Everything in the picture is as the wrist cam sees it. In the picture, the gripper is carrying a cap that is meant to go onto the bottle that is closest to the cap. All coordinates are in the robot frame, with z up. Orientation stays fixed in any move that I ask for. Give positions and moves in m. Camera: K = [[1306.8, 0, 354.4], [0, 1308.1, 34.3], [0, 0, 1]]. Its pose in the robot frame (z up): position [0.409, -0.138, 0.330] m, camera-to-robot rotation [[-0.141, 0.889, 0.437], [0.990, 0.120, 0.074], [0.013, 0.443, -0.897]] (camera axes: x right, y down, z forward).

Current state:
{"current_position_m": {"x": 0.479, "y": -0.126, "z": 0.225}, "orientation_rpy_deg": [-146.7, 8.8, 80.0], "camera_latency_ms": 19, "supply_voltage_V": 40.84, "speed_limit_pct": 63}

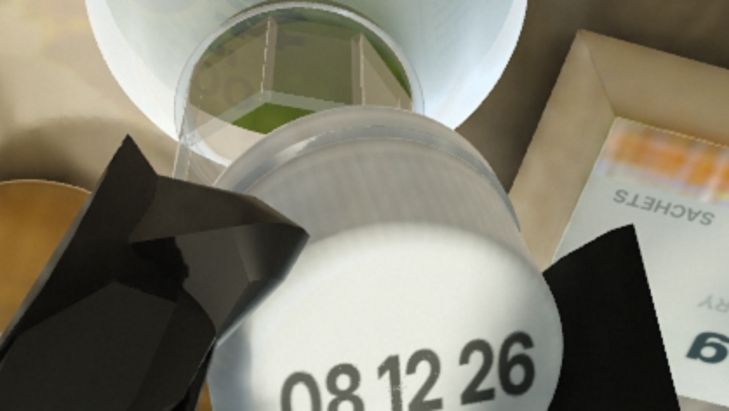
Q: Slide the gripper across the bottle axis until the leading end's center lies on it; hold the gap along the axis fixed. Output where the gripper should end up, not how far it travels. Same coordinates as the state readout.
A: {"x": 0.480, "y": -0.132, "z": 0.225}
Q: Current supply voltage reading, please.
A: 40.84 V
